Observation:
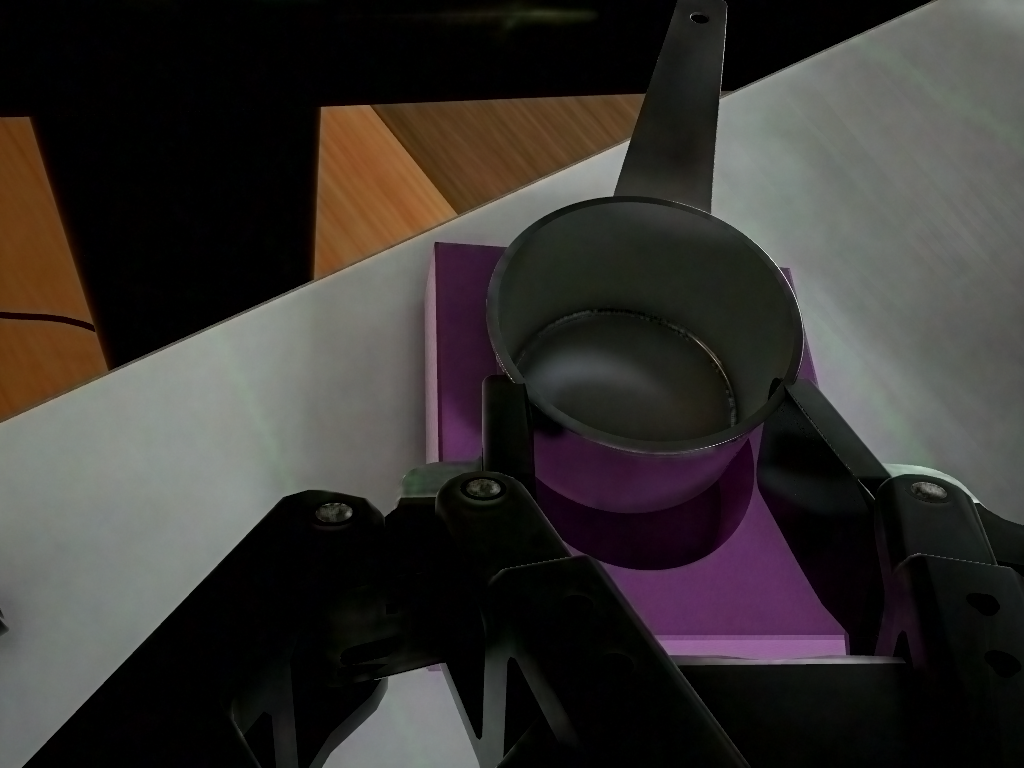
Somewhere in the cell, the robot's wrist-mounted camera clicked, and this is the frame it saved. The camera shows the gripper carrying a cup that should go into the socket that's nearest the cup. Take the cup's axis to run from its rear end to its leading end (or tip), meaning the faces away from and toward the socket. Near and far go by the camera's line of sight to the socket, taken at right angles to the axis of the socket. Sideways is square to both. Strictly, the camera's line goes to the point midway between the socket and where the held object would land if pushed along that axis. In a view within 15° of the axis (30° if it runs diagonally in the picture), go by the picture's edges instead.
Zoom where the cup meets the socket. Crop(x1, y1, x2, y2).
crop(270, 120, 840, 690)
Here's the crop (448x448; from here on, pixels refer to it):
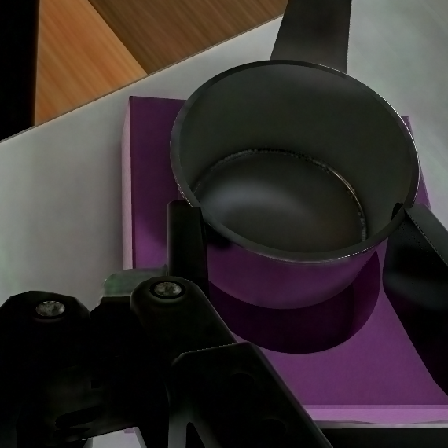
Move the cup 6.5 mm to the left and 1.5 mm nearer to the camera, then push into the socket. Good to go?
No. That move goes the wrong way. Swing the cup's rear end 8° to the right, pivoting on its leading end. Shift the cup 6.5 mm to the right and 1.5 mm nearer to the camera. Then slide it straight in.
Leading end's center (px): [274, 225]
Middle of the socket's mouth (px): [285, 256]
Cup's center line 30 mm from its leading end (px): [294, 153]
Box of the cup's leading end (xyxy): [180, 149, 368, 311]
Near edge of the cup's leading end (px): [229, 298]
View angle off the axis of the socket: 32°
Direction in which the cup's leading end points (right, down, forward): [-0.05, 0.55, 0.84]
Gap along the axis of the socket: 8.1 mm
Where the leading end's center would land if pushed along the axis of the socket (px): [266, 239]
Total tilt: 8°
